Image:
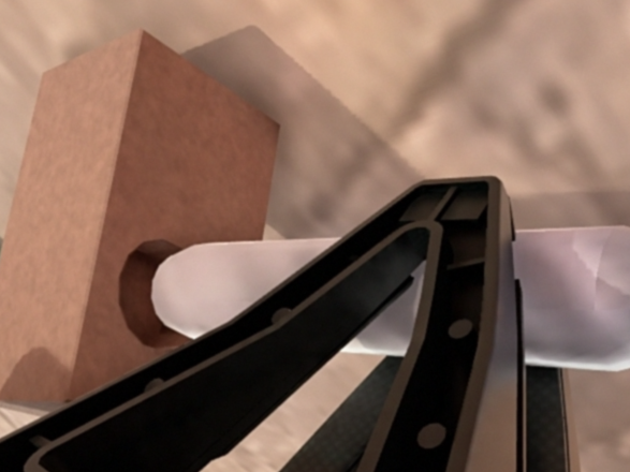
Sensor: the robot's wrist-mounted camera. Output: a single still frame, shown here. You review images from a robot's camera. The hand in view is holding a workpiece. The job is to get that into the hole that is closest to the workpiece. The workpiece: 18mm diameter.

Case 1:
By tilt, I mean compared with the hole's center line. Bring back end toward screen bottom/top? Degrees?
Toward screen top, 5°
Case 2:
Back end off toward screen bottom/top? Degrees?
Toward screen bottom, 5°
